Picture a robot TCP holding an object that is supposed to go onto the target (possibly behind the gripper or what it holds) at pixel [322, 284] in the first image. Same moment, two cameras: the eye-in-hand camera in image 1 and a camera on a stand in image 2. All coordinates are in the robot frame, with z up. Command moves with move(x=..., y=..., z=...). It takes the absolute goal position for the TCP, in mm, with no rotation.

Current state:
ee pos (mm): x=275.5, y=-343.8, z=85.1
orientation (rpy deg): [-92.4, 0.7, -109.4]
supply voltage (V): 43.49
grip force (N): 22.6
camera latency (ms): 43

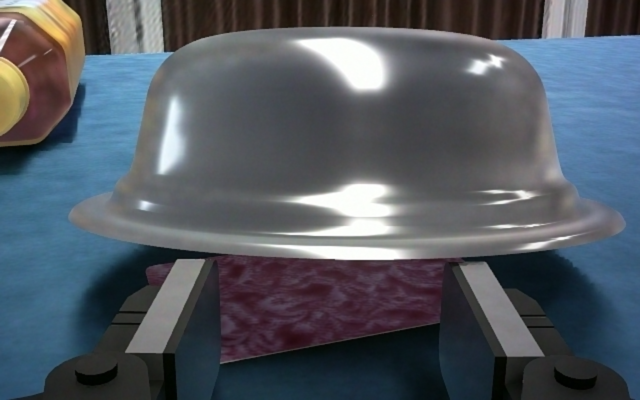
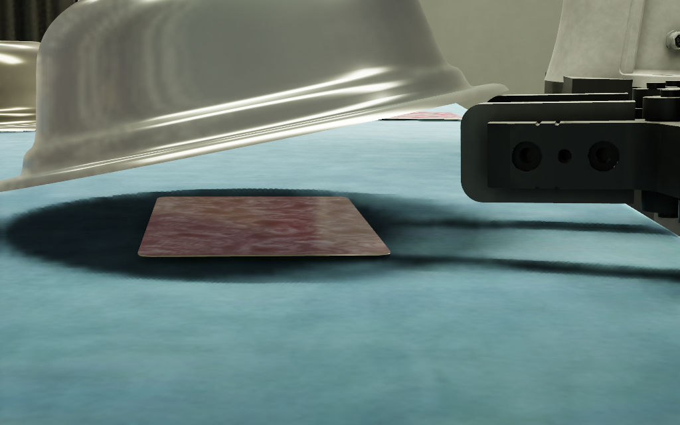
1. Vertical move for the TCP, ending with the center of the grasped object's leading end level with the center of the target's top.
move(x=275.5, y=-343.8, z=64.5)
